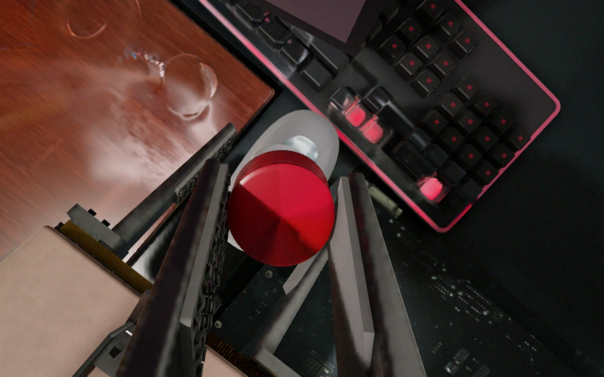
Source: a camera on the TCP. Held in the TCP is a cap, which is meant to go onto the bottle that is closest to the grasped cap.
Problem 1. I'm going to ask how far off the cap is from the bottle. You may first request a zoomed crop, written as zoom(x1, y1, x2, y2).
zoom(180, 130, 340, 290)
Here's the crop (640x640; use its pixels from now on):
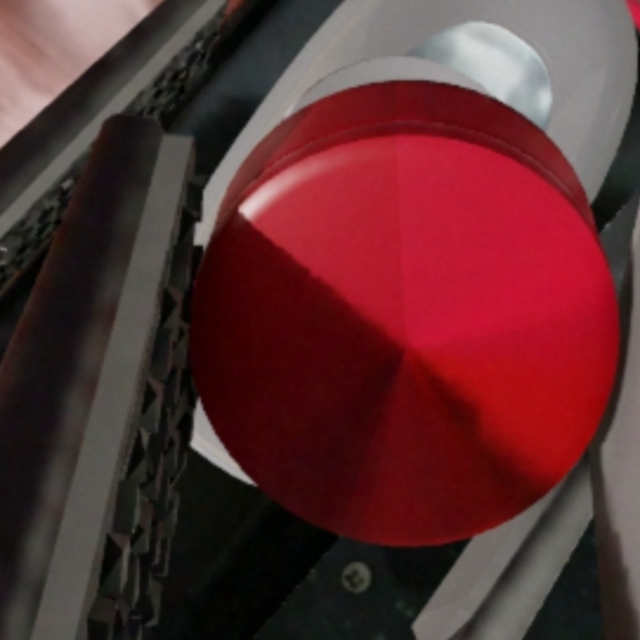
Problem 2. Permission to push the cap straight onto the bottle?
No. Tilt the cap's back end 16 degrees up in the image, pivoting on its leading end. Shift the cap 7.4 mm up in the image. Then guide it straight on.
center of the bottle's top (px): x=399, y=188
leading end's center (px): x=407, y=271
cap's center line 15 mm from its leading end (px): x=407, y=335
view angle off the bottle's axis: 2 degrees
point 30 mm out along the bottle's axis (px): x=402, y=175
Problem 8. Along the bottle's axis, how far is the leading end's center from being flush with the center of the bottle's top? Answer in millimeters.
Hard to tell when looking along the axis: probably 15 to 32 mm. A look from the side would settle it.
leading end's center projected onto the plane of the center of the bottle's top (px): x=403, y=266
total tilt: 16 degrees
